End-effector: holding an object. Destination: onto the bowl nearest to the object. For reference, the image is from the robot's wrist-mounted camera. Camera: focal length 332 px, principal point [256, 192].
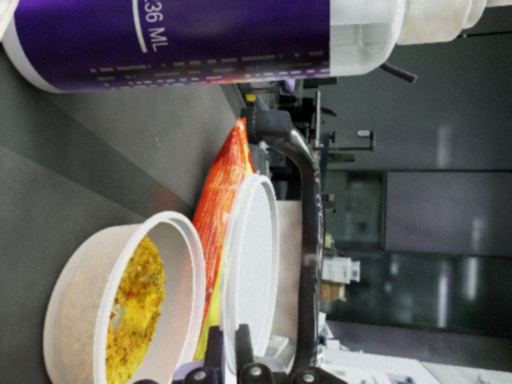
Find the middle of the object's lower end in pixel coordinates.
[251, 268]

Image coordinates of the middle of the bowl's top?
[168, 312]

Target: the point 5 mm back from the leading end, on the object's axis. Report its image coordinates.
[258, 269]

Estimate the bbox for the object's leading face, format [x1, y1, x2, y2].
[218, 173, 269, 376]

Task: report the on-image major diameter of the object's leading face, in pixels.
203 px

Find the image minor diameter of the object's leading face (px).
48 px

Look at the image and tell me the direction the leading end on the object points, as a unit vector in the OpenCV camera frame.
[-0.97, -0.02, 0.23]

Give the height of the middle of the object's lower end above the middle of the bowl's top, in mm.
41.7 mm

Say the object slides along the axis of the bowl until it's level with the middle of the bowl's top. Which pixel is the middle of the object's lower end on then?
[191, 264]

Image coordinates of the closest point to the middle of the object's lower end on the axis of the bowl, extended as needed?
[237, 320]

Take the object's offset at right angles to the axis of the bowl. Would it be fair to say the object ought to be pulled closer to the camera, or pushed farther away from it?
pulled

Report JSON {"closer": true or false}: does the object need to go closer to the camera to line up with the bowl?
{"closer": true}

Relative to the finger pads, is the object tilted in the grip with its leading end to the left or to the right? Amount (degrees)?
left, 72°

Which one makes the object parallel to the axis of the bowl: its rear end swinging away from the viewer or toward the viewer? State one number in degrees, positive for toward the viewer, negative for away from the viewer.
0

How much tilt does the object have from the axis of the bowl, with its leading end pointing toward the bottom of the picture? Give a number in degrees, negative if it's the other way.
-1

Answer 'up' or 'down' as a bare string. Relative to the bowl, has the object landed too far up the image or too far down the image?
up
